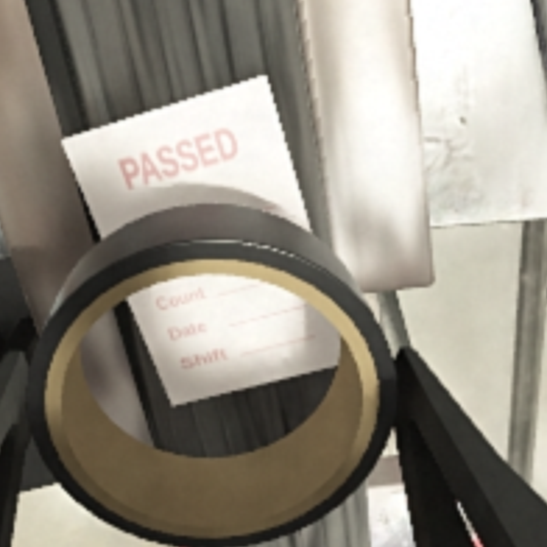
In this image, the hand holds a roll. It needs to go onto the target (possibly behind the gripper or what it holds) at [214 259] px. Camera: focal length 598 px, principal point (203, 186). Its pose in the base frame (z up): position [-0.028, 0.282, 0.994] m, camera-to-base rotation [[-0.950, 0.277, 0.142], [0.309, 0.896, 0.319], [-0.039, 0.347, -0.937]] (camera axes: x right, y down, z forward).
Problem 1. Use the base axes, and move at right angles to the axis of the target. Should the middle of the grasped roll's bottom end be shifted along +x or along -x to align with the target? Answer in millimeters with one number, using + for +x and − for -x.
-6
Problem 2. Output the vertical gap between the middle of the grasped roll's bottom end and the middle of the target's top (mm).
19
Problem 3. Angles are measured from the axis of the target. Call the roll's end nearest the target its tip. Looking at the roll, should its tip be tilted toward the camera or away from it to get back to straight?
toward
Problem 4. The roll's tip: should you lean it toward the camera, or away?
toward
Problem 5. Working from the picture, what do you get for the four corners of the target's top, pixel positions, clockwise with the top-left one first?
(59, 139), (267, 74), (350, 365), (171, 407)
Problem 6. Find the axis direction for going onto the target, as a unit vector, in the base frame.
[0.00, 0.00, -1.00]
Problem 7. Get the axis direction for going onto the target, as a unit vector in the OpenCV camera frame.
[0.04, -0.35, 0.94]
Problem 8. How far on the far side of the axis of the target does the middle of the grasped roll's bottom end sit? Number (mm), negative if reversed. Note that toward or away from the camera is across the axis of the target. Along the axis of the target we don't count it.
+18
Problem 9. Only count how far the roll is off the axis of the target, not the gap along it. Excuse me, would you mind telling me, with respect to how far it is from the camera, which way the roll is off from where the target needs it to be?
Too far from the camera
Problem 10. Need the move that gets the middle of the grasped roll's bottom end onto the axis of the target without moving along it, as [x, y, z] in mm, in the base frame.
[-5.9, -16.7, 0.0]
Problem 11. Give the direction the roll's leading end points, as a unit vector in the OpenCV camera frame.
[-0.01, -0.31, 0.95]
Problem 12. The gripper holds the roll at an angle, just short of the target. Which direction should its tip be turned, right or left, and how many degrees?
Right, 3 degrees
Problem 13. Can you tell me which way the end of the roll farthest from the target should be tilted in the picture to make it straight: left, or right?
Left
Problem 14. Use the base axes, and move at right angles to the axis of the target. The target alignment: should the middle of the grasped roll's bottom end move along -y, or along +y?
-y
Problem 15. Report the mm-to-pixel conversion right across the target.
3.6
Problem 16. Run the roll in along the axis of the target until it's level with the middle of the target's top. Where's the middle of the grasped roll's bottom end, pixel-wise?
(212, 314)
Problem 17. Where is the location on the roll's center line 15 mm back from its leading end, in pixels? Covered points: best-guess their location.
(211, 389)
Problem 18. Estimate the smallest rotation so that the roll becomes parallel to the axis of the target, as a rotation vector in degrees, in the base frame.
[-1, 3, 0]
